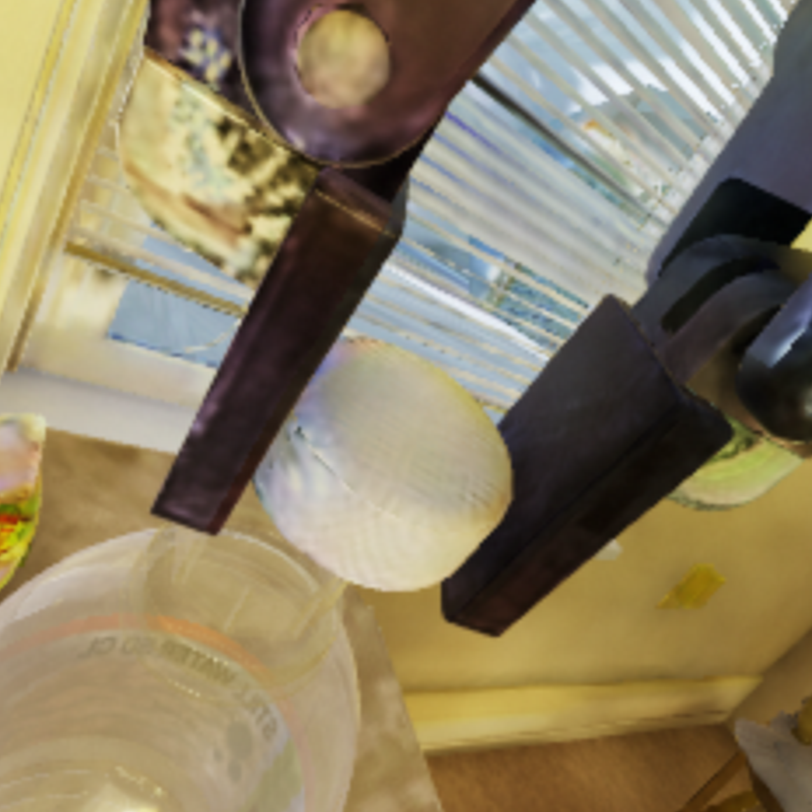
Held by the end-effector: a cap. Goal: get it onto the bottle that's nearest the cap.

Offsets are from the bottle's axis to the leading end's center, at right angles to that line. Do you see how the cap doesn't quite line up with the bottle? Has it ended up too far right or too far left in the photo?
It's ended up too far right.

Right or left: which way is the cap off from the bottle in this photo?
It's off to the right.

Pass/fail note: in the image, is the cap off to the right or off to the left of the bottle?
Off to the right

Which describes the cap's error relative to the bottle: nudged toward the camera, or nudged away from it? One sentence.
It's nudged toward the camera.

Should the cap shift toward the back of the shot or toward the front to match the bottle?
Toward the back

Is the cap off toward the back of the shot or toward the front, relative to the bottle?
Toward the front

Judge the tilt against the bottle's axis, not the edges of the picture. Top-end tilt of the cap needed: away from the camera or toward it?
The top end needs tilting 12° away from the camera.
